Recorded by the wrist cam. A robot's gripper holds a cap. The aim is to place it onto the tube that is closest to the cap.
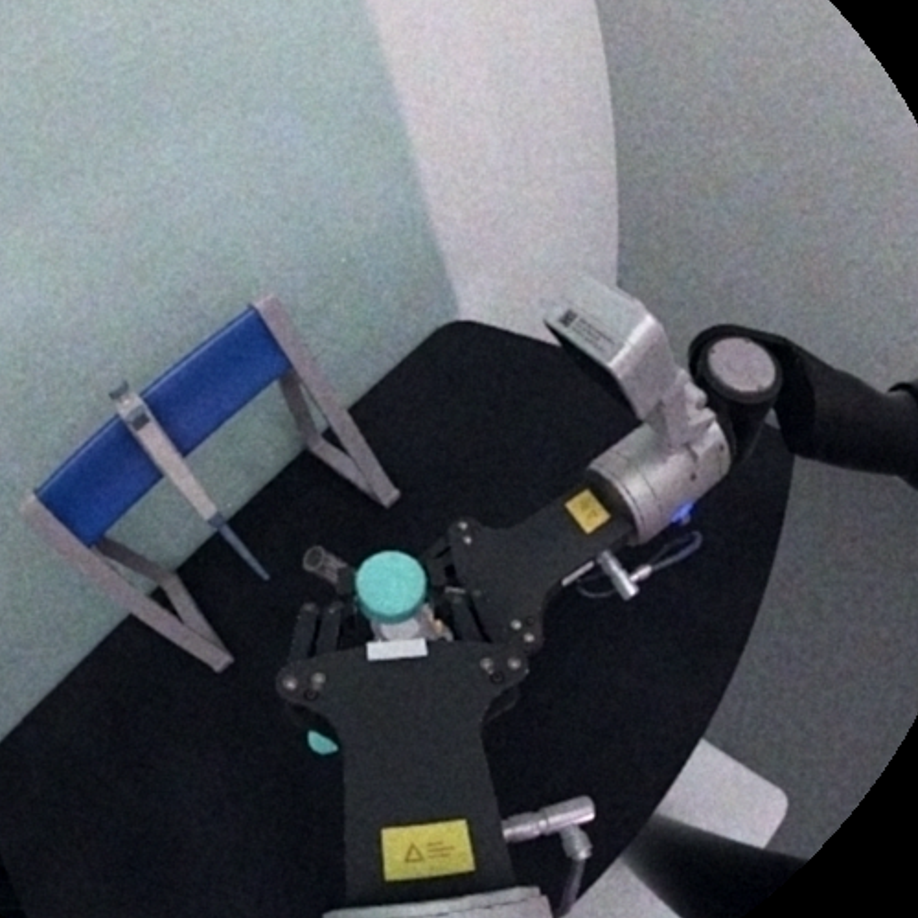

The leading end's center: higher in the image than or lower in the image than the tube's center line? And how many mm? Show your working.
Leading end at (390,592), tube at (396,618)
Gap along the axis ≈ 21.1 mm
Pushed straight on, it lands at (400,605)
Its miss has a component of 12.3 px toward the top of the picture
Scale that way ≈ 1.75 px/mm
Offset = 12.3 / 1.75 = 7.0 mm
Final answer: higher, 7.0 mm
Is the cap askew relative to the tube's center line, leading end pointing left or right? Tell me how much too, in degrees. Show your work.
Leading end at (390,592)
10 mm back along its center line: (390,585)
If it were straight, that would be at (385,585)
The difference has a component of 5.2 px right
At about 2.09 px/mm, that's 5.2 / 2.09 = 2.5 mm
Its top leans asin(2.5 / 10) = 14° that way, so its leading end points left
Final answer: left, 14°
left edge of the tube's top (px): (370,620)
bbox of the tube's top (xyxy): [371, 594, 422, 643]
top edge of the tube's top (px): (396,594)
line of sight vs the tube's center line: 22°
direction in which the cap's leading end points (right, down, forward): [0.03, 0.69, 0.73]
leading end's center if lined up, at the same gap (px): (386,606)
